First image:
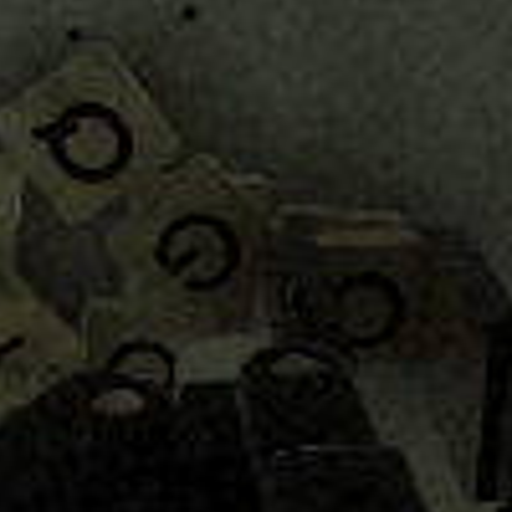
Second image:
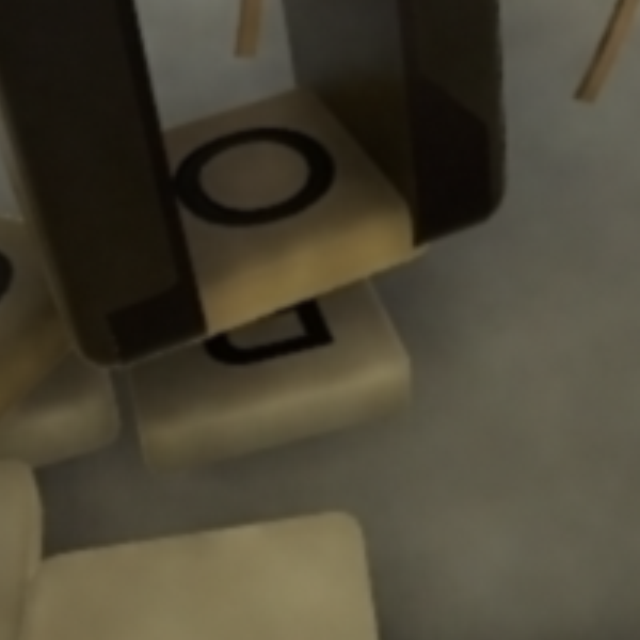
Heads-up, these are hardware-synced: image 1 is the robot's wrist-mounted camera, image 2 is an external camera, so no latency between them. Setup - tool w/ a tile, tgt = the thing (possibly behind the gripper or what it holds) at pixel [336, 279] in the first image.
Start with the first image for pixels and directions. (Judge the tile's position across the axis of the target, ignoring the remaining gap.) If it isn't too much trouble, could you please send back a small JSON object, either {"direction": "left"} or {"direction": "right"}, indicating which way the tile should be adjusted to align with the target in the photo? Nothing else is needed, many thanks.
{"direction": "left"}
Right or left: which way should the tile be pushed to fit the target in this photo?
It should be pushed to the left.
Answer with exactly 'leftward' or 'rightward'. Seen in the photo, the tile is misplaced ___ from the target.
rightward
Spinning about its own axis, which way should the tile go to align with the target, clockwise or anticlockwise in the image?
It should go clockwise.
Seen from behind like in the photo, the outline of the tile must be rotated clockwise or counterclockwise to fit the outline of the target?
clockwise
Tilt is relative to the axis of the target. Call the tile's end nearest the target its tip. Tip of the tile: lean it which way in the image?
Left
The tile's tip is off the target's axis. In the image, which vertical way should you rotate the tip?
Down
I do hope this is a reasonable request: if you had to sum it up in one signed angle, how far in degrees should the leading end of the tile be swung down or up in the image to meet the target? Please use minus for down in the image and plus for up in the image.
-2.4°
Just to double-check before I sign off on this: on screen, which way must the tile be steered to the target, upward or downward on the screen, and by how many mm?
Downward, 1 mm
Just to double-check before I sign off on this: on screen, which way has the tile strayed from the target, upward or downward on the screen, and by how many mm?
Upward, 1 mm
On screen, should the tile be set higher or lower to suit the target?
lower
